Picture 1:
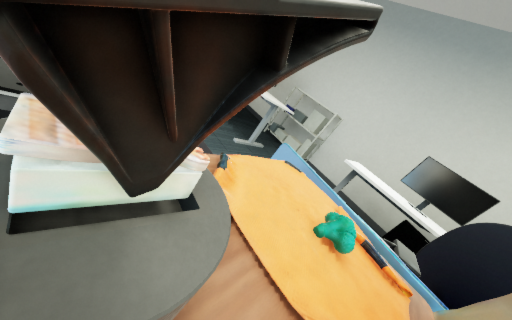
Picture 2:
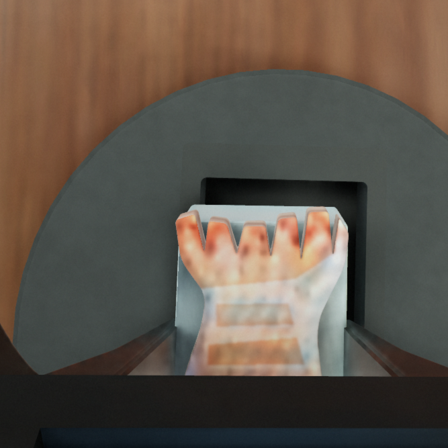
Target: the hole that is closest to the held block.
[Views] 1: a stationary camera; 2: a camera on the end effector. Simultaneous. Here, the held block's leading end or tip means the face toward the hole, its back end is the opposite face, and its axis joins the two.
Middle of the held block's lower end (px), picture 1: (117, 177)
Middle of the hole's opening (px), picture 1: (126, 185)
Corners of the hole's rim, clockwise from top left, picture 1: (21, 152), (178, 164), (200, 209), (5, 235)
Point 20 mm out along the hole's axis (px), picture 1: (137, 157)
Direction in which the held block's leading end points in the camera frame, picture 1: [-0.54, 0.75, 0.37]
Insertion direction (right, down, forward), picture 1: [-0.55, 0.75, 0.37]
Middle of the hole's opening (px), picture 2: (279, 330)
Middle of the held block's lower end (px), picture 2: (260, 346)
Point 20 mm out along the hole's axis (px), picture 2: (282, 364)
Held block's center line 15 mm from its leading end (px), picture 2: (259, 373)
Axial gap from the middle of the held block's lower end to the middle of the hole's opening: 1.2 mm
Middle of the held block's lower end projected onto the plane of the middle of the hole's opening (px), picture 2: (260, 344)
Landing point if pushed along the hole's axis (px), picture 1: (117, 179)
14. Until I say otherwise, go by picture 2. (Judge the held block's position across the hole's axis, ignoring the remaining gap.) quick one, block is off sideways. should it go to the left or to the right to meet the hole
to the right
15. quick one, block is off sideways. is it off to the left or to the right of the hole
to the left
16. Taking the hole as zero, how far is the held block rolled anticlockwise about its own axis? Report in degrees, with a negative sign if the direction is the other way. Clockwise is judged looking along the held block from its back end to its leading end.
1
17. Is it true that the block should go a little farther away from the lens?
No
